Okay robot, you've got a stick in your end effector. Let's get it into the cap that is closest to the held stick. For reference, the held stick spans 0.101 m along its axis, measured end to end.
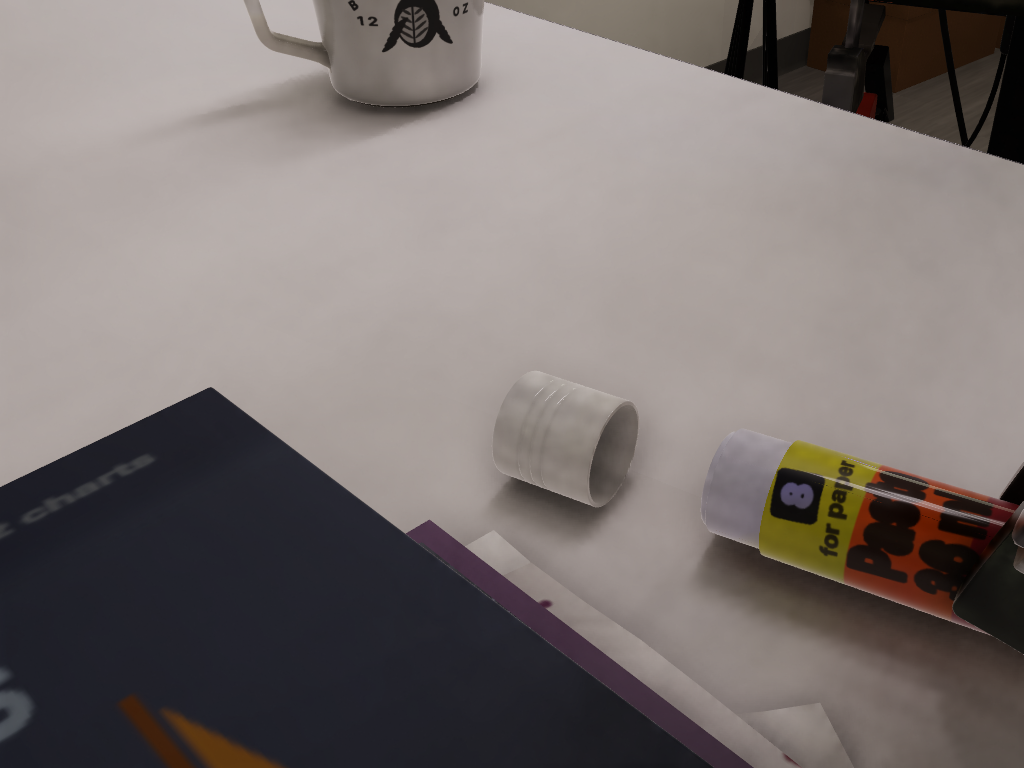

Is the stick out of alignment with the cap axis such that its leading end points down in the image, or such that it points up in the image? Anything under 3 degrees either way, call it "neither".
neither
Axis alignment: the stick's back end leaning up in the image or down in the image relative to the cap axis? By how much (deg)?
up, 1 degree
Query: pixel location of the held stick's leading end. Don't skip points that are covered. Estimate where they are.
(719, 477)
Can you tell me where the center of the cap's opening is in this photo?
(614, 454)
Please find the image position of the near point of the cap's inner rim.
(595, 448)
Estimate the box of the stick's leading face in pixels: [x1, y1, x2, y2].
[699, 430, 738, 524]
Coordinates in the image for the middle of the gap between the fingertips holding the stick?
(1016, 579)
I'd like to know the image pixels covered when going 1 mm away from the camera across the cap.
1.4
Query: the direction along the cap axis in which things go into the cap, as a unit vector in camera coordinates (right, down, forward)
[-0.85, -0.28, 0.45]
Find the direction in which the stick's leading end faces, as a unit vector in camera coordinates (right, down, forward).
[-0.85, -0.26, 0.45]
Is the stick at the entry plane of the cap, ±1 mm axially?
no
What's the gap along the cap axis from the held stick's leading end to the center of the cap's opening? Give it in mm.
28.3 mm
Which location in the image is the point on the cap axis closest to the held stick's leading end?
(715, 489)
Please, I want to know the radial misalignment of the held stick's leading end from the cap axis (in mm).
3.1 mm
